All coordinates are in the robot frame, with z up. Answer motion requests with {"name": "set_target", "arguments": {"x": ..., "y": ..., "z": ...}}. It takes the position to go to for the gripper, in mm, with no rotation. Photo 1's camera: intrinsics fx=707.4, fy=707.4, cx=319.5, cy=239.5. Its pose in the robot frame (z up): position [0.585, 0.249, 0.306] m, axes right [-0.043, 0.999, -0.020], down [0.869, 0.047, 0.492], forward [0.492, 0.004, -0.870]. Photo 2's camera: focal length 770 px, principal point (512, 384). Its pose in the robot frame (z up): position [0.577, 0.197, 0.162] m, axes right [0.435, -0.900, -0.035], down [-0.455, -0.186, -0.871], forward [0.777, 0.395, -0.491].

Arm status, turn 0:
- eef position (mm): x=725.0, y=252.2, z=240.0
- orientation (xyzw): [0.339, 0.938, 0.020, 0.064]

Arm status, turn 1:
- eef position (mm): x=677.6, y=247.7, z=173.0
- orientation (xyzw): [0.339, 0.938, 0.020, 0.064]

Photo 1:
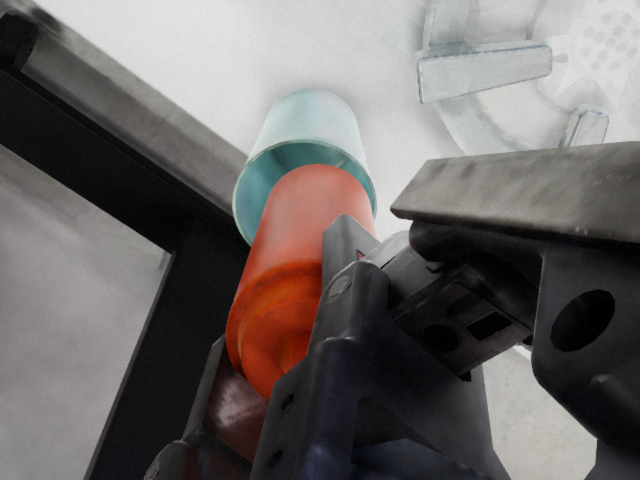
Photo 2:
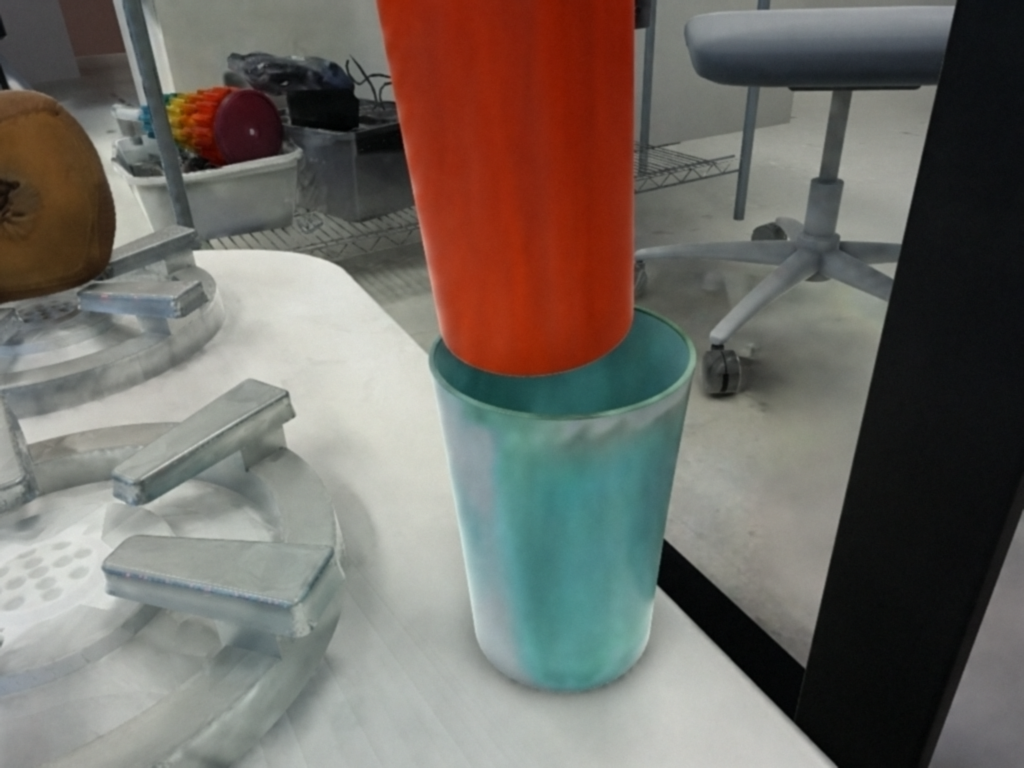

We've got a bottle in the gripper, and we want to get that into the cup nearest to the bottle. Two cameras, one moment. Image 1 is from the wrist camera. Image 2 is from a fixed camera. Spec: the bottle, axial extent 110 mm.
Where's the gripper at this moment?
x=677.6, y=247.7, z=173.0

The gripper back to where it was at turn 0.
{"name": "set_target", "arguments": {"x": 725.0, "y": 252.2, "z": 240.0}}

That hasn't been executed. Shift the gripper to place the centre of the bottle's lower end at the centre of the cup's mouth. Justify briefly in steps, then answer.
Now at x=677.6, y=247.7, z=173.0
Move by x=0.1, y=-4.6, z=-4.6
x: 677.6 + 0.1 = 677.7
y: 247.7 - 4.6 = 243.1
z: 173.0 - 4.6 = 168.4
Answer: {"name": "set_target", "arguments": {"x": 677.7, "y": 243.1, "z": 168.4}}

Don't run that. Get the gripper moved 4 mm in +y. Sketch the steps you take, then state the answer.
Now at x=677.6, y=247.7, z=173.0
Move by x=0.0, y=4.0, z=0.0
x: 677.6 + 0.0 = 677.6
y: 247.7 + 4.0 = 251.7
z: 173.0 + 0.0 = 173.0
Answer: {"name": "set_target", "arguments": {"x": 677.6, "y": 251.7, "z": 173.0}}
